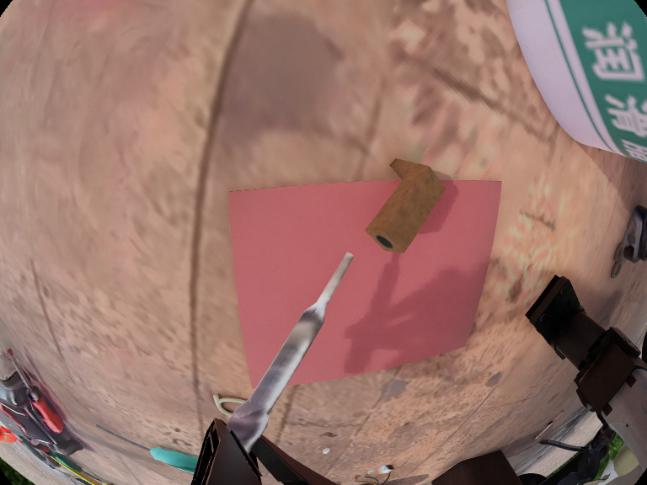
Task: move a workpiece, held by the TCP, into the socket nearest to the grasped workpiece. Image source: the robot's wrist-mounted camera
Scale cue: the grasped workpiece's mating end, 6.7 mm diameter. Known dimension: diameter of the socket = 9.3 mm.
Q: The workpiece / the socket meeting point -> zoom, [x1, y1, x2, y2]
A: [300, 180, 420, 300]
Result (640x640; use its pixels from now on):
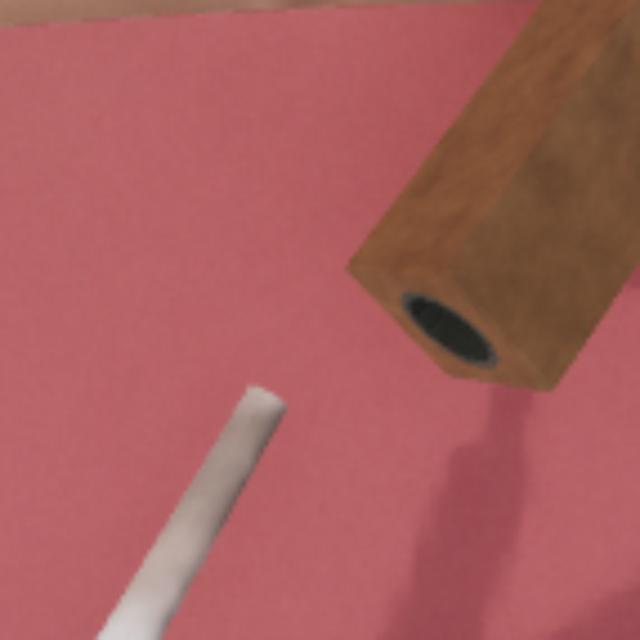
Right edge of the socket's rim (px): [488, 360]
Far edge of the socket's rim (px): [438, 342]
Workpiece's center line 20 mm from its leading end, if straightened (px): [133, 572]
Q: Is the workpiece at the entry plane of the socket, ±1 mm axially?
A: No
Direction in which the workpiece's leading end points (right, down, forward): [0.50, -0.84, 0.19]
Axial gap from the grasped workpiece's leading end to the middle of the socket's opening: 15 mm
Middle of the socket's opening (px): [449, 330]
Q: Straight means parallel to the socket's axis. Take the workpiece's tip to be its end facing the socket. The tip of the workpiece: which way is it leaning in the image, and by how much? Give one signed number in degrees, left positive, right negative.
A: 8°
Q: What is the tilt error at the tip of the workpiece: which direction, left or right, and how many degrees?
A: Left, 8°
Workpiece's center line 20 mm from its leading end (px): [158, 589]
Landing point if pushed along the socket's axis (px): [366, 267]
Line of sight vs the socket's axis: 71°
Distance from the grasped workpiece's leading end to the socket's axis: 10 mm
